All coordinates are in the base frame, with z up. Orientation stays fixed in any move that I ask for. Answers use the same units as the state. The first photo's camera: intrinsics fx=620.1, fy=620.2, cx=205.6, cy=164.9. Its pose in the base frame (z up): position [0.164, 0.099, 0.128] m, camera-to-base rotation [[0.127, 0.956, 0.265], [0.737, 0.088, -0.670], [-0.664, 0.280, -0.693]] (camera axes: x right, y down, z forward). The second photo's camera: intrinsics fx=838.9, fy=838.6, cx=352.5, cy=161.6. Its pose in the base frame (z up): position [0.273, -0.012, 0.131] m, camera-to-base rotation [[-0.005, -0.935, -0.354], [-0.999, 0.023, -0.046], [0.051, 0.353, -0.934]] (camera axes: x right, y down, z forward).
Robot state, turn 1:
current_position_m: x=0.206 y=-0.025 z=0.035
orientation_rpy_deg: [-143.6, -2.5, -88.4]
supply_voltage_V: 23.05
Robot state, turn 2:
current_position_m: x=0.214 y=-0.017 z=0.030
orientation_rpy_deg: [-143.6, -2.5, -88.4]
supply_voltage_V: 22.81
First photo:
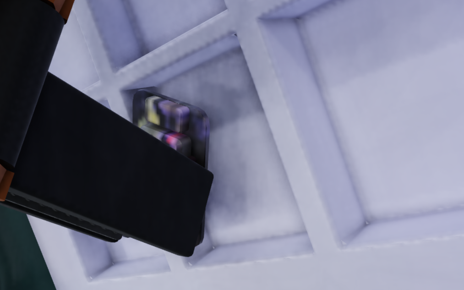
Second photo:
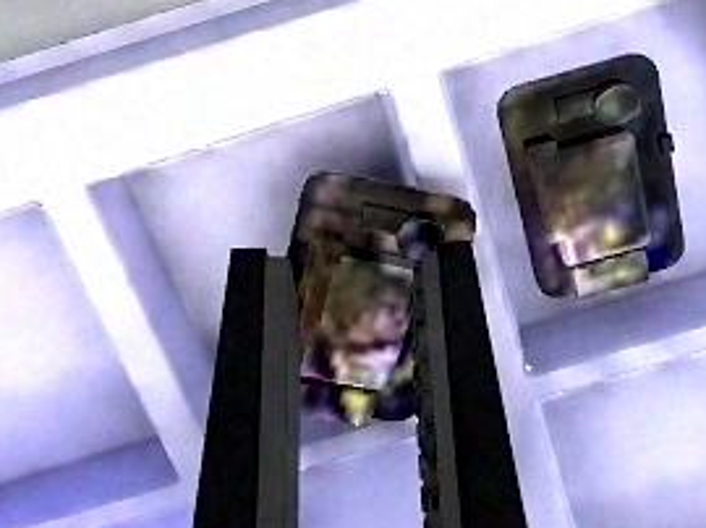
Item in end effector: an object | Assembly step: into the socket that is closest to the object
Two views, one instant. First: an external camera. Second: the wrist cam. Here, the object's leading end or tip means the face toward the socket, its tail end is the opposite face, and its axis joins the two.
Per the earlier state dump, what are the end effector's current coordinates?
x=0.214 y=-0.017 z=0.030
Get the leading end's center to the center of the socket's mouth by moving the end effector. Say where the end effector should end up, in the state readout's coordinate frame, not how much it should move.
x=0.213 y=-0.007 z=0.026
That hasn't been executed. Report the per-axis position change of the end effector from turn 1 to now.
x=0.008 y=0.008 z=-0.005
